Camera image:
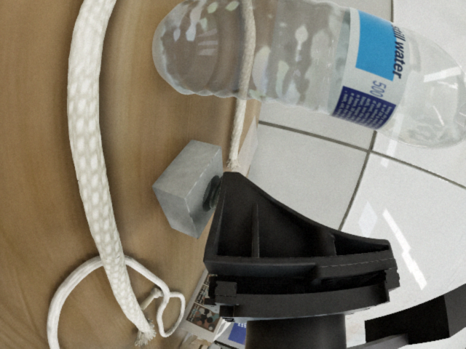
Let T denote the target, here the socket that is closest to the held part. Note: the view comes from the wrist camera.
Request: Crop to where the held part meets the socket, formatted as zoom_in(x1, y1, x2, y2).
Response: zoom_in(160, 140, 260, 240)
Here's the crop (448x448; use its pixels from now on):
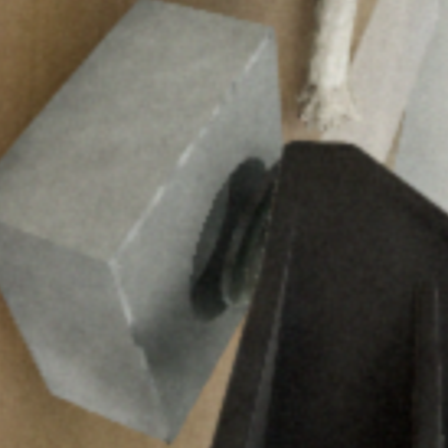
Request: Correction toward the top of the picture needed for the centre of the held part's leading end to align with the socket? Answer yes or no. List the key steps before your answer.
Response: Leading end at (266, 224), socket at (231, 240)
Gap along the axis ≈ 5.9 mm
Pushed straight in, it lands at (236, 215)
Its miss has a component of 25.3 px toward the top of the picture
Scale that way ≈ 5.55 px/mm
Offset = 25.3 / 5.55 = 4.6 mm
Answer: No
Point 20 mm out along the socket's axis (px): (334, 273)
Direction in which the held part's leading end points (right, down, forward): [-0.89, -0.38, 0.26]
